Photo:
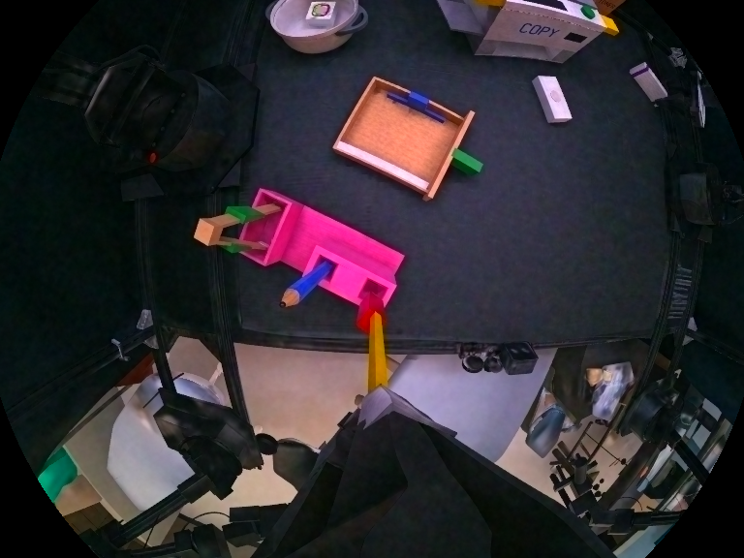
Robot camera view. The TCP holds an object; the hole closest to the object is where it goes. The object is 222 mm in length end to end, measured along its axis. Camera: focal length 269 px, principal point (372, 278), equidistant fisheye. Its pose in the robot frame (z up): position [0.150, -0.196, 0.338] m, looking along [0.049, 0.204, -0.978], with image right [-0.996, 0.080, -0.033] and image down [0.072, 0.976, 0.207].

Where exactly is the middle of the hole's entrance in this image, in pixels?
(372, 293)
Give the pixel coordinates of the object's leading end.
(371, 302)
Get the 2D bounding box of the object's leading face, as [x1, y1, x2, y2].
[359, 290, 383, 313]
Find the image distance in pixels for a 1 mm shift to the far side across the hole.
1.0
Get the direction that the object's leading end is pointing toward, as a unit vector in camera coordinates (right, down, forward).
[0.00, -0.15, 0.99]
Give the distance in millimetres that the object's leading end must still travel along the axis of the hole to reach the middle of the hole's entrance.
Hard to tell at this size: roughly 8 to 35 mm. A closer look would help.
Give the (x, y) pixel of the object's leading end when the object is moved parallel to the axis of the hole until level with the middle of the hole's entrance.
(372, 298)
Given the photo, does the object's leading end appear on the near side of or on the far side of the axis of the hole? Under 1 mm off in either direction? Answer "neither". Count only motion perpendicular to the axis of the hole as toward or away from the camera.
far side
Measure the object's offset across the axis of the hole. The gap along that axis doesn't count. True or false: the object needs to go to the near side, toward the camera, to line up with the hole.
True
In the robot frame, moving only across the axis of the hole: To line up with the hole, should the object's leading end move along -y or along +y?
-y
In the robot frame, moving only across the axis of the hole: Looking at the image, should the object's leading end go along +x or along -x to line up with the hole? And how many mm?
1 mm -x
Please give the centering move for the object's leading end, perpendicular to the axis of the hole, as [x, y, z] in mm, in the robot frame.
[-0.8, -5.1, 0.0]
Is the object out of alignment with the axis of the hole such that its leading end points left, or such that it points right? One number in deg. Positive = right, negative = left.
-1
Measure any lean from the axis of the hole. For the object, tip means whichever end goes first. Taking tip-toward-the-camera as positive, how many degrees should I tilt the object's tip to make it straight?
3 degrees
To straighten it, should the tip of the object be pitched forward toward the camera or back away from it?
The tip should be pitched forward toward the camera.
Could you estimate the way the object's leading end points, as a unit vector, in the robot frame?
[0.03, 0.05, -1.00]
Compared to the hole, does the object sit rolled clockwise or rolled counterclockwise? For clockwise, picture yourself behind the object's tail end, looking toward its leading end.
clockwise
